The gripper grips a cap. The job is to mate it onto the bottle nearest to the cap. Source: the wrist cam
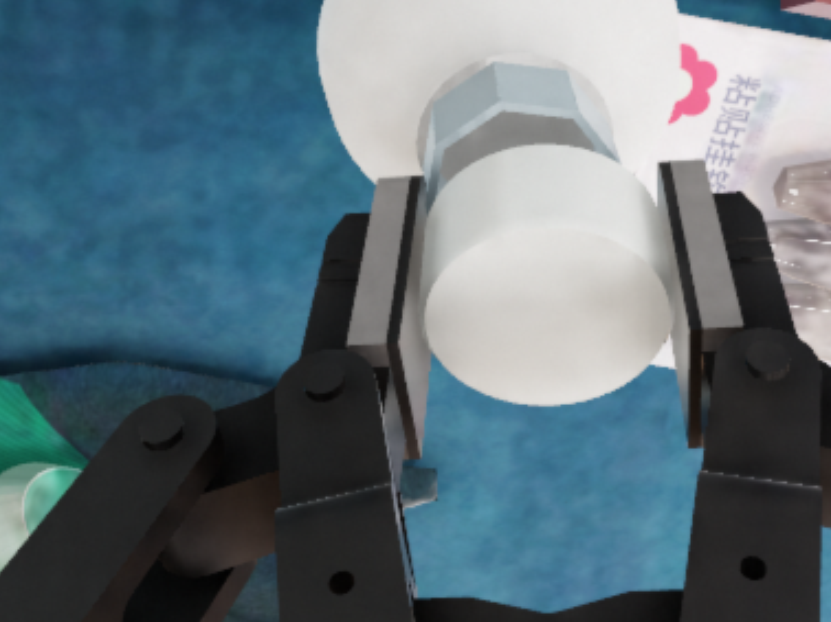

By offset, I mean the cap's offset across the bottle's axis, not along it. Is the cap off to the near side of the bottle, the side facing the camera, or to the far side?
far
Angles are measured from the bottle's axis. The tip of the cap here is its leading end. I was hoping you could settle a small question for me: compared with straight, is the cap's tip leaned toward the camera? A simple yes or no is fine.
Yes
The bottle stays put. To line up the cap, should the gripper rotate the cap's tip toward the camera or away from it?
Rotate the tip 6° away from the camera.
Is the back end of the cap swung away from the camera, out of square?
Yes
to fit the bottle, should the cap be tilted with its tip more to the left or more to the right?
left
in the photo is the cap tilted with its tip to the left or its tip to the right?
right
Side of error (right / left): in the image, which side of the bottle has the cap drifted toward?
Right
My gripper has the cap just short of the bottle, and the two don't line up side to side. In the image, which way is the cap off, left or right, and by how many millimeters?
Right, 2 mm
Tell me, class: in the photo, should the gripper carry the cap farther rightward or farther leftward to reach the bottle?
It should carry it farther leftward.
